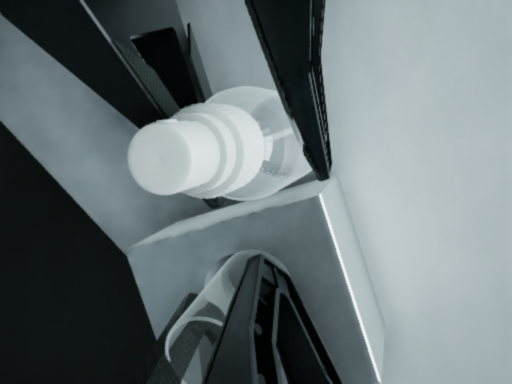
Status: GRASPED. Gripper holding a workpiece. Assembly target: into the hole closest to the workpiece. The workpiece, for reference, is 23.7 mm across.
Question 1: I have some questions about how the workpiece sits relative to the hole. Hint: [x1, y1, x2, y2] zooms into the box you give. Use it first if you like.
[150, 174, 360, 384]
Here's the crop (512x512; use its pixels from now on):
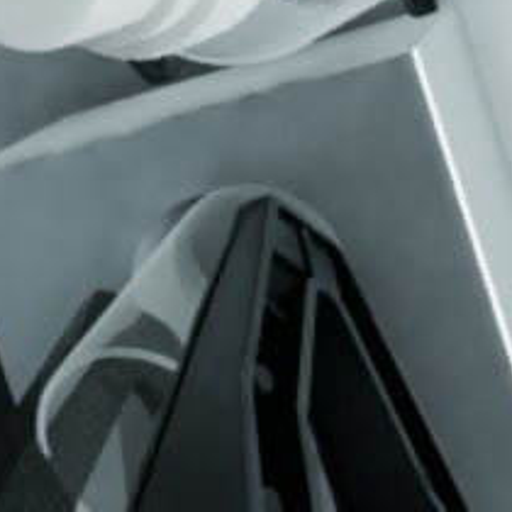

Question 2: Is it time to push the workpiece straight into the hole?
Not yet. Swing the workpiece's rear end 2° right and 8° up in the image, pivoting on its leading end. Move the workpiece 5.9 mm left and 5.2 mm down in the image. Then slide it straight in.

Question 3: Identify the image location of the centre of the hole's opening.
(226, 291)

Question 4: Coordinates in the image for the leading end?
(259, 269)

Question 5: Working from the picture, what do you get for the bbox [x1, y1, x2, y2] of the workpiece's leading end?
[174, 184, 348, 350]

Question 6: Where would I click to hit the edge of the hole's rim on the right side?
(324, 300)

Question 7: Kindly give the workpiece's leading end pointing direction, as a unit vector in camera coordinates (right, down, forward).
[0.30, -0.29, 0.91]

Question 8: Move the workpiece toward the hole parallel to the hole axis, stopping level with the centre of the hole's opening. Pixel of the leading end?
(268, 257)

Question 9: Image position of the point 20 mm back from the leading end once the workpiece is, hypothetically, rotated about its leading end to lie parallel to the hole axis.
(213, 327)

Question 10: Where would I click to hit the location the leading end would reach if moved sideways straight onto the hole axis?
(216, 302)

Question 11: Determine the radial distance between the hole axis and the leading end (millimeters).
7.9
